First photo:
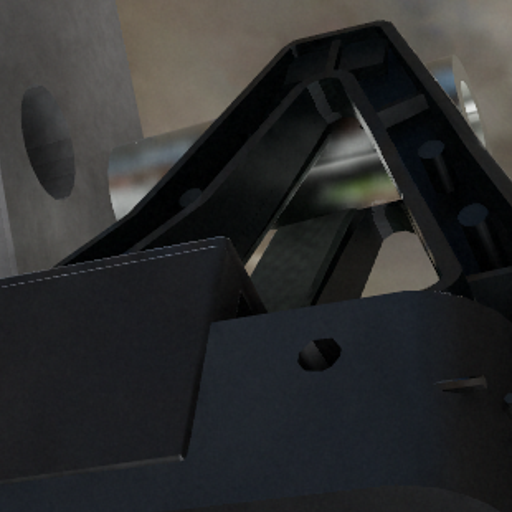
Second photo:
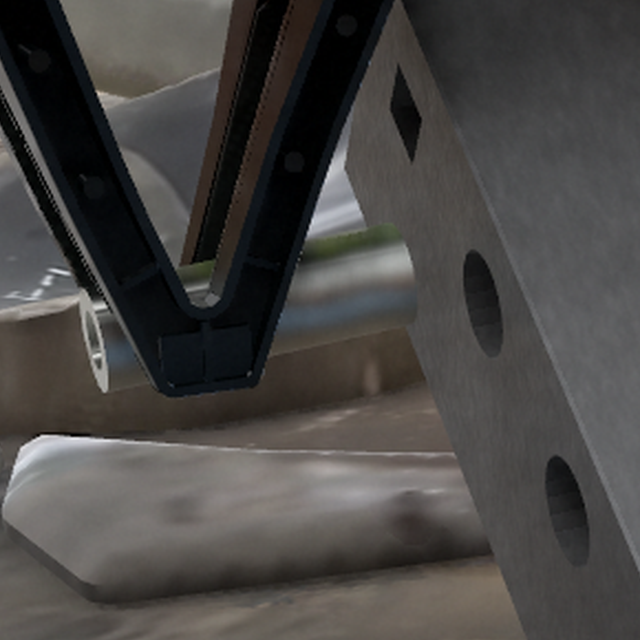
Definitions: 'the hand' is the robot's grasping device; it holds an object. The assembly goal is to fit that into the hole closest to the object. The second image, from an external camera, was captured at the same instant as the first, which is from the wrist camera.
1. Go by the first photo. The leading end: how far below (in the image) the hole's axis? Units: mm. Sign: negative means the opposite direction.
10

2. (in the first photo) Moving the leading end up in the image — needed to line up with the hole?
Yes

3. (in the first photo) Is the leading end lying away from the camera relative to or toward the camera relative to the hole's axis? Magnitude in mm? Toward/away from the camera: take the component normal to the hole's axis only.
1 mm away
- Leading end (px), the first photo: (132, 202)
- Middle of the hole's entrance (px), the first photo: (48, 141)
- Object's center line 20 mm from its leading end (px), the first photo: (288, 162)
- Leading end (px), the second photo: (399, 273)
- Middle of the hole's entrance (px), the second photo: (482, 304)
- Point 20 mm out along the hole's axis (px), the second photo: (338, 334)
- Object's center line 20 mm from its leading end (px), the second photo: (256, 305)
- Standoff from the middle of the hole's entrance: 8 mm
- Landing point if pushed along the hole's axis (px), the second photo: (456, 262)
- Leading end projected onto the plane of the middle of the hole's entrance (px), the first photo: (72, 217)
